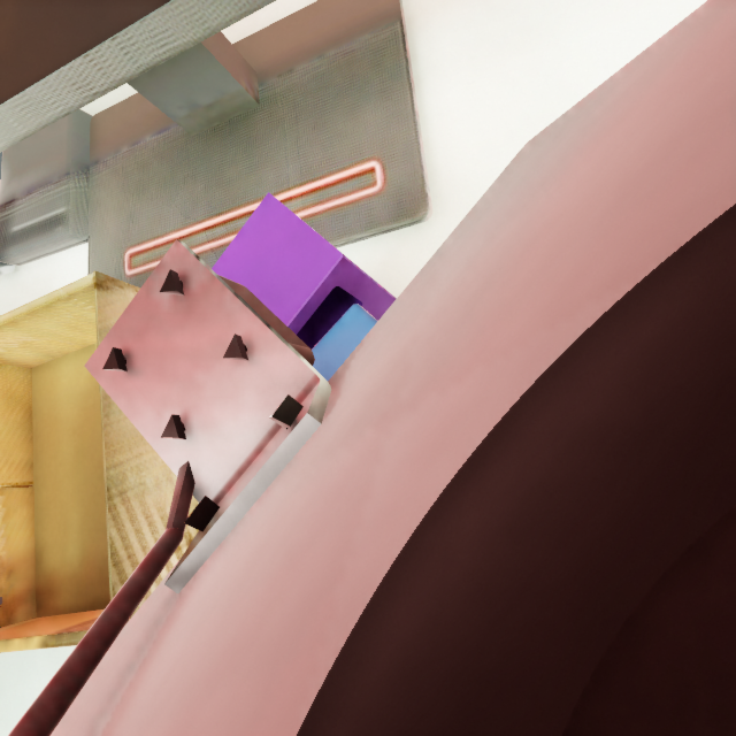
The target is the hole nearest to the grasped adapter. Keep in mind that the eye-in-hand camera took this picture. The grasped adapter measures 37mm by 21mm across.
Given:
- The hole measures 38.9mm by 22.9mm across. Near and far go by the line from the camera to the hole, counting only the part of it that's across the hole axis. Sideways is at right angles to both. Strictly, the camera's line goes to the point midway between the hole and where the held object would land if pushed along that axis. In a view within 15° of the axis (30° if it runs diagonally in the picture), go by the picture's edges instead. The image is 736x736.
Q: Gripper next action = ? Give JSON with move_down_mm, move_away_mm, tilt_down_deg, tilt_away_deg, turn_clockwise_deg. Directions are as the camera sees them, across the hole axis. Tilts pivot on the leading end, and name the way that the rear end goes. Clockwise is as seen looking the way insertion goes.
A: {"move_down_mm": -0.3, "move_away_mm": -0.2, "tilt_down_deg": 0, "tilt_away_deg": 0, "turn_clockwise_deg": -7}
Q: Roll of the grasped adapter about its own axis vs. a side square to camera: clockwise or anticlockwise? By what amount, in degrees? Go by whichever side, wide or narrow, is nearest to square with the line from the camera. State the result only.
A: 3 degrees anticlockwise
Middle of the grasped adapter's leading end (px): (326, 348)
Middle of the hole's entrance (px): (316, 337)
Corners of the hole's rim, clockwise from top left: (336, 284), (364, 303), (299, 382), (265, 374)
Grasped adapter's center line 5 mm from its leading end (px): (335, 356)
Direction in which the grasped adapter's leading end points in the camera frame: [-0.67, -0.63, 0.40]
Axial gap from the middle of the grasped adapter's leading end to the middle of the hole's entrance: 5.8 mm
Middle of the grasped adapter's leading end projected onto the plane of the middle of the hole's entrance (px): (316, 338)
